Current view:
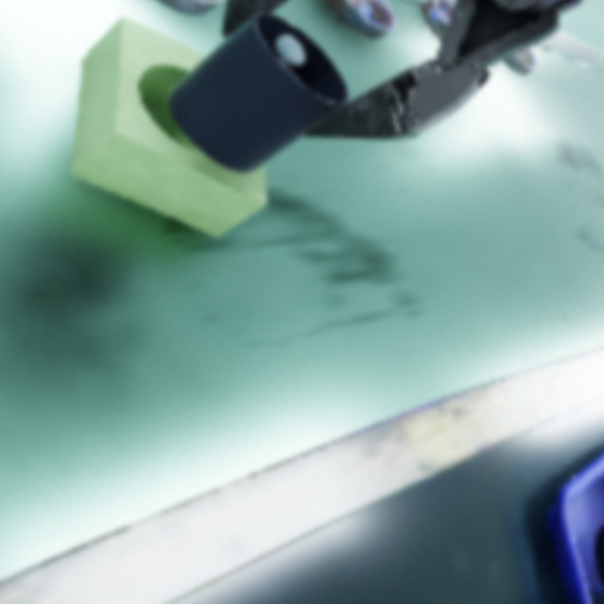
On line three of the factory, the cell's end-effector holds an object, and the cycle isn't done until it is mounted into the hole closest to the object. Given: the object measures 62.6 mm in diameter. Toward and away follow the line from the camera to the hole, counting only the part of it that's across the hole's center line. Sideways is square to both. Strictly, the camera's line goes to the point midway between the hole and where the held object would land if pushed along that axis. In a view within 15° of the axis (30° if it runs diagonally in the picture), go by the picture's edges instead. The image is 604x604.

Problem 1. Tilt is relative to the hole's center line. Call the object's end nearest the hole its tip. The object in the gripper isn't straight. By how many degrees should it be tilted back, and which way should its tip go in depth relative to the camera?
9°, tip away from the camera

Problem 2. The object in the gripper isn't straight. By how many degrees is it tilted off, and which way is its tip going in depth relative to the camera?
9°, tip toward the camera

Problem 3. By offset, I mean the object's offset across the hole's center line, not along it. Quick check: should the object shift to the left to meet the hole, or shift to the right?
It should shift to the left.
